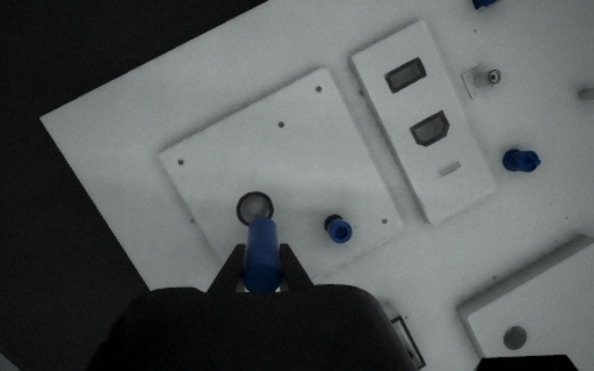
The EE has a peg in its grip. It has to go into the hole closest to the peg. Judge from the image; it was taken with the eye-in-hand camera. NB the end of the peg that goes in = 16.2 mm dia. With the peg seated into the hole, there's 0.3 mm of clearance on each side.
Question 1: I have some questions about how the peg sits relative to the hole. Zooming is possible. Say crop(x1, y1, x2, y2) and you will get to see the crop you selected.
crop(190, 150, 340, 300)
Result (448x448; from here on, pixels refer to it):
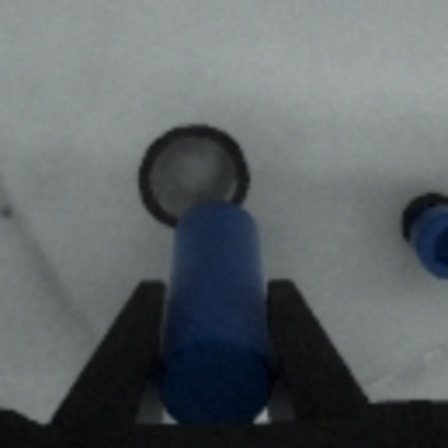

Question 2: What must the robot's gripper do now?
Swing the peg's rear end 11° toward the top of the picture, pivoting on its leading end. Move the peg 4 mm left and 9 mm toward the top of the picture. Then slide it straight in.
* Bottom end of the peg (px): [216, 239]
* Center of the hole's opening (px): [193, 179]
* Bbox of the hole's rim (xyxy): [150, 137, 237, 221]
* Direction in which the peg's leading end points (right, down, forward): [-0.09, -0.30, 0.95]

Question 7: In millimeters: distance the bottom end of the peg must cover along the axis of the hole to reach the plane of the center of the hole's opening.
Hard to tell from nearly end-on: probably 9 to 31 mm. A side view would help.
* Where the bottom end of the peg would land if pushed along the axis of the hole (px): [215, 221]
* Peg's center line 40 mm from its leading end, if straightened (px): [222, 302]
